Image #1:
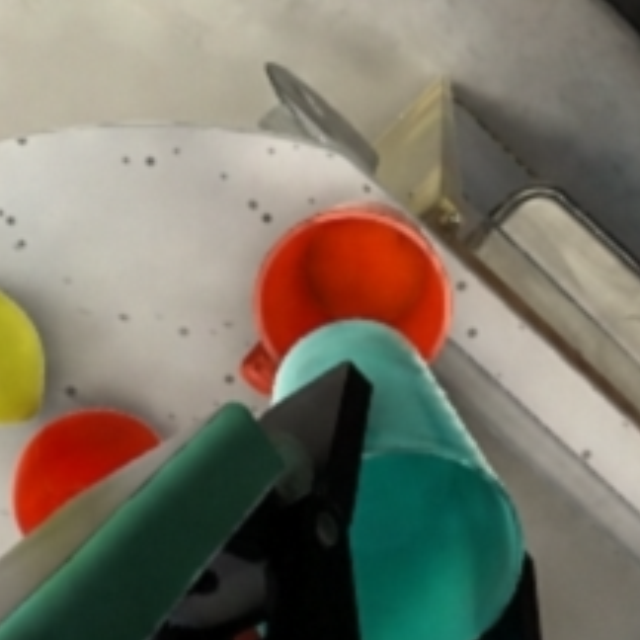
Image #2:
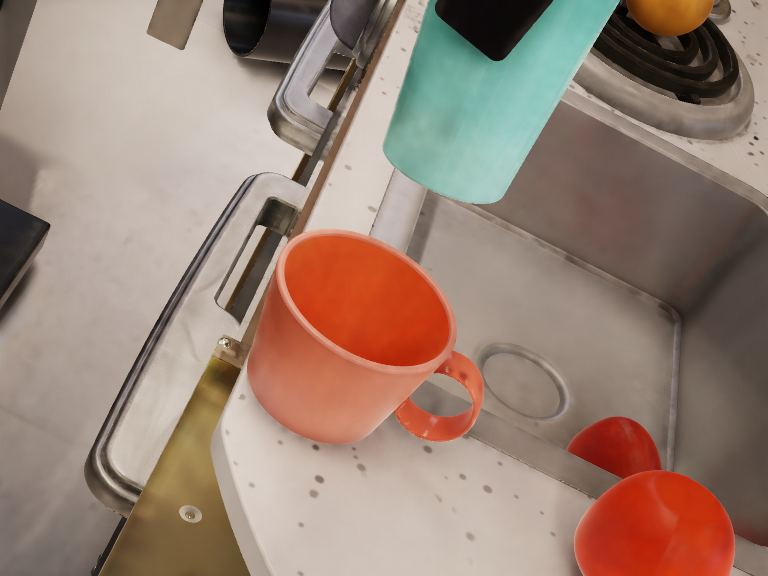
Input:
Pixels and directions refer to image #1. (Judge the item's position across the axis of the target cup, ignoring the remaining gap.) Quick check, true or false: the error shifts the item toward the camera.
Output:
False
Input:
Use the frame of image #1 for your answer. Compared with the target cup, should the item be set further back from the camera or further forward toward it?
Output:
Further forward
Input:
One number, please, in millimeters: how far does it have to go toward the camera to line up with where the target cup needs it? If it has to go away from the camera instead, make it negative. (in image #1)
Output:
+2.7 mm
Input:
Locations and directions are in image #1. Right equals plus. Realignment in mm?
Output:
-5.0 mm
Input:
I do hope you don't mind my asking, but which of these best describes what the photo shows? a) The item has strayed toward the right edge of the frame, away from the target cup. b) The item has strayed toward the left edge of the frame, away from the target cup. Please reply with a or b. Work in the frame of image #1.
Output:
a
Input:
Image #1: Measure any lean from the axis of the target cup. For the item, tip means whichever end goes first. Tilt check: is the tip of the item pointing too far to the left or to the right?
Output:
left
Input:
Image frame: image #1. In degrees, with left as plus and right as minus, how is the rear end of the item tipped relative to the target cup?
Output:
-12.7°
